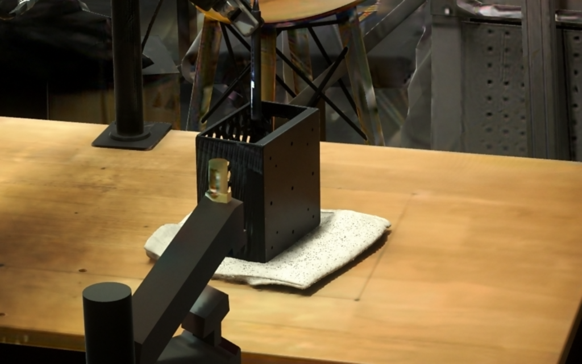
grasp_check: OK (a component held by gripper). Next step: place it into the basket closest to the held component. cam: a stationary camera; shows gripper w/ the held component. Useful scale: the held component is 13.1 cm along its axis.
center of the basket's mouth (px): (255, 121)
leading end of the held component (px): (256, 119)
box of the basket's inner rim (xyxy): [200, 100, 308, 144]
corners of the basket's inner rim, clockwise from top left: (200, 135), (255, 100), (308, 108), (254, 144)
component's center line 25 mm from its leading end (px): (256, 96)
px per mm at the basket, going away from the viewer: 0.3
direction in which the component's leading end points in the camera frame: [0.00, 0.98, 0.20]
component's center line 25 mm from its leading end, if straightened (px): (255, 97)
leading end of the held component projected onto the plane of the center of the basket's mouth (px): (256, 120)
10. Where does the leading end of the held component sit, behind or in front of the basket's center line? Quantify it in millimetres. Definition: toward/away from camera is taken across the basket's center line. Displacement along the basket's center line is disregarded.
Hard to tell from this view: probably between 3 mm in front and 10 mm behind. A closer look or another angle would help.
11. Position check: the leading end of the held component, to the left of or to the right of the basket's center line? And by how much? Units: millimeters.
1 mm right
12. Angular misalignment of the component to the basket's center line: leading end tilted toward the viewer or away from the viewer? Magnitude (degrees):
9° toward
